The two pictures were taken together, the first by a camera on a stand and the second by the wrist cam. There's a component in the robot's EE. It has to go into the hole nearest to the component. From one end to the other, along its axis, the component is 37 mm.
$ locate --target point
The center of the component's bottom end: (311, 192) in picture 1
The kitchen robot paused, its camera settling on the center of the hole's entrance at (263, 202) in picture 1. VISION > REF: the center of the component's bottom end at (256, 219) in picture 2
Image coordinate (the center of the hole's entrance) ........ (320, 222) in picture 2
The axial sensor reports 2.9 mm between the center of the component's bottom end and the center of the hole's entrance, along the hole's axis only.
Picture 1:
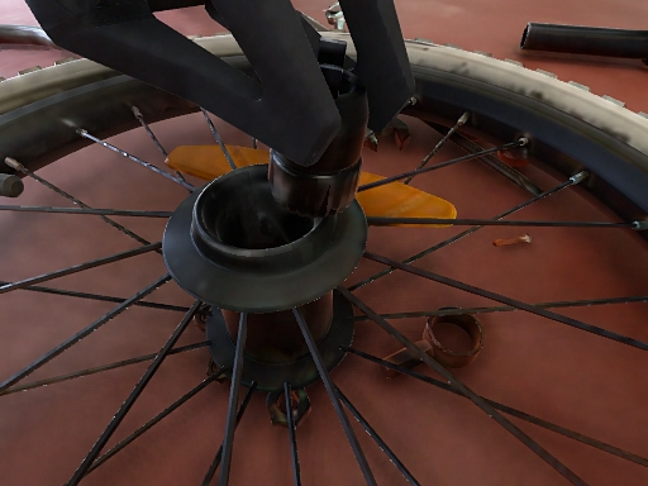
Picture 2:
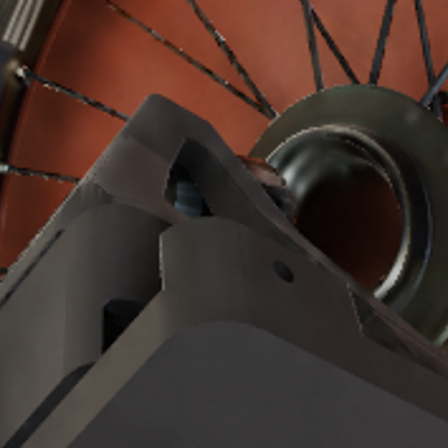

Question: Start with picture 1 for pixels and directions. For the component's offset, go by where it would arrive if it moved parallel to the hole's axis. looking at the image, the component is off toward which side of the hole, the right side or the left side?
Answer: the right side
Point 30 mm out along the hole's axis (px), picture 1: (247, 98)
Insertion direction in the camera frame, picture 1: [0.00, 0.68, 0.73]
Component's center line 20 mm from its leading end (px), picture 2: (185, 205)
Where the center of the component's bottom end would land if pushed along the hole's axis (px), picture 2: (264, 220)
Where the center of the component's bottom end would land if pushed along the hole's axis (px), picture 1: (311, 200)

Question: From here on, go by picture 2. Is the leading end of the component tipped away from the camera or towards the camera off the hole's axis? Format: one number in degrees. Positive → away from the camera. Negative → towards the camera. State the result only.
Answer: -7

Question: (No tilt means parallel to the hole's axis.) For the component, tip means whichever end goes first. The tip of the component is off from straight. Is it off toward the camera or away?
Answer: toward

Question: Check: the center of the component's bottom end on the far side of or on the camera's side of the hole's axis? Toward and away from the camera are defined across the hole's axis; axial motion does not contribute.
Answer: Far side

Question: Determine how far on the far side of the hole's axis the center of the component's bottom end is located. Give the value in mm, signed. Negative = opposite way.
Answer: +13.4
